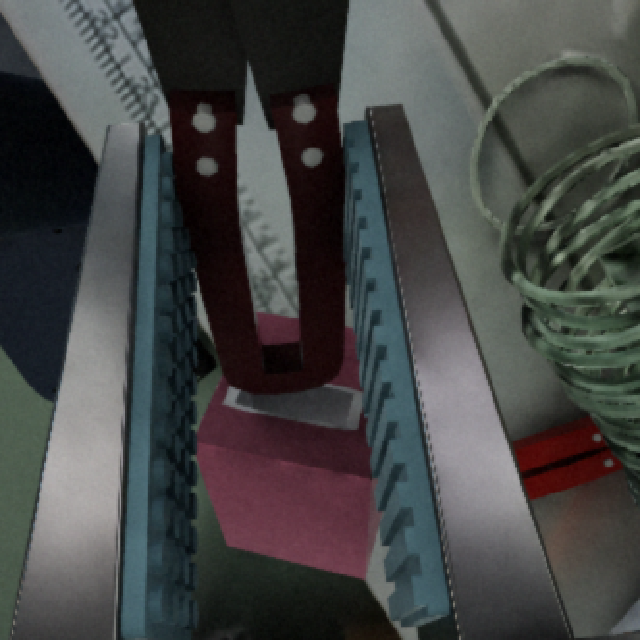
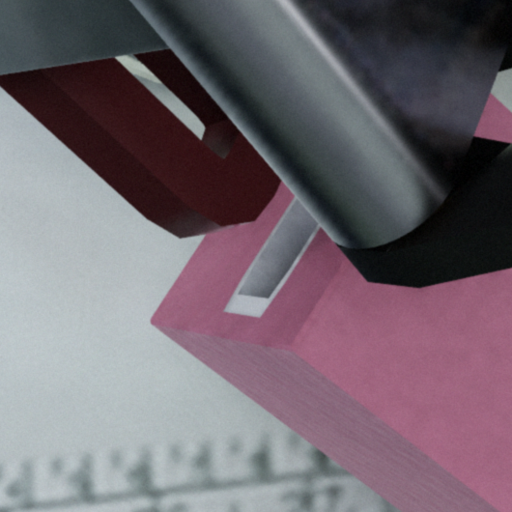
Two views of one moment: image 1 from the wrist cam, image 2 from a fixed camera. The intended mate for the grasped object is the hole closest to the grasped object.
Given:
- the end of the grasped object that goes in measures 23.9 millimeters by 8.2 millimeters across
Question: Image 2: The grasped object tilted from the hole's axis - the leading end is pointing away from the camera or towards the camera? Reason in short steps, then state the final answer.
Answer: If it were straight, the grasped object would be seen about 69° from end-on
It's seen about 64° from end-on
Its tail end leans 69 - 64 = 5° towards the camera, so its leading end points away from the camera
Answer: away

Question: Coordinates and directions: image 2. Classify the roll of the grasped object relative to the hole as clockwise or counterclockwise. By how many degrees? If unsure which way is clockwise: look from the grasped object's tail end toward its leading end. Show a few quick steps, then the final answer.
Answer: Across its leading end, its midline runs from (238, 235) to (281, 140)
Matched to the hole, that would run from (225, 236) to (295, 138)
So it's rolled about 20° counterclockwise
Answer: counterclockwise, 20°

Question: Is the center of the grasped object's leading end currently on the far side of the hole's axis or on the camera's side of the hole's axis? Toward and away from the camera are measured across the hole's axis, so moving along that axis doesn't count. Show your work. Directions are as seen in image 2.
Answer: Image 2: leading end at (260, 187), hole at (307, 210)
Image 1: leading end at (284, 379), hole at (294, 398)
Let g be the gap along the axis, d the offset away from image 2's camera, and s the offset downward in image 2
s ≈ 1.4 mm
In image 2 it looks 6.1 mm out along the axis: 0.92 g + 0.4 d = 6.1
In image 1 it looks -1.5 mm across the axis (right is positive): 0.61 d - 0.79 s = -1.5
Solving: g = 6.9 mm, d = -0.6 mm
Answer: camera's side

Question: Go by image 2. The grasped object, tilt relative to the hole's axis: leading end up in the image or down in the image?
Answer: down

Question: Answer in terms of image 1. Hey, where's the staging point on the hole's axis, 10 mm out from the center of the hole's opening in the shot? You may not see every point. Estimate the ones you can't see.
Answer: (291, 370)

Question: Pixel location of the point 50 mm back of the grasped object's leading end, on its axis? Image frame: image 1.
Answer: (264, 200)

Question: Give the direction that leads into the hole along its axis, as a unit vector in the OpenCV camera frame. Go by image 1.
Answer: [0.05, 0.65, 0.76]

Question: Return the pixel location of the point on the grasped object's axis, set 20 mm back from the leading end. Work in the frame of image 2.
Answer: (146, 77)

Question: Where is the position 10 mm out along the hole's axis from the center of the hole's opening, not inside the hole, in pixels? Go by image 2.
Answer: (247, 161)

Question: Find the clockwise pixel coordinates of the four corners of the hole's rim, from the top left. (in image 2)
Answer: (341, 129), (380, 127), (270, 298), (235, 293)

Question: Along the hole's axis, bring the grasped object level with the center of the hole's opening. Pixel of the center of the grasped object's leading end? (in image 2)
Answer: (302, 221)

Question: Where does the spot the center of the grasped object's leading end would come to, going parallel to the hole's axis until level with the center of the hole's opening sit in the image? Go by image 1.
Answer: (287, 398)
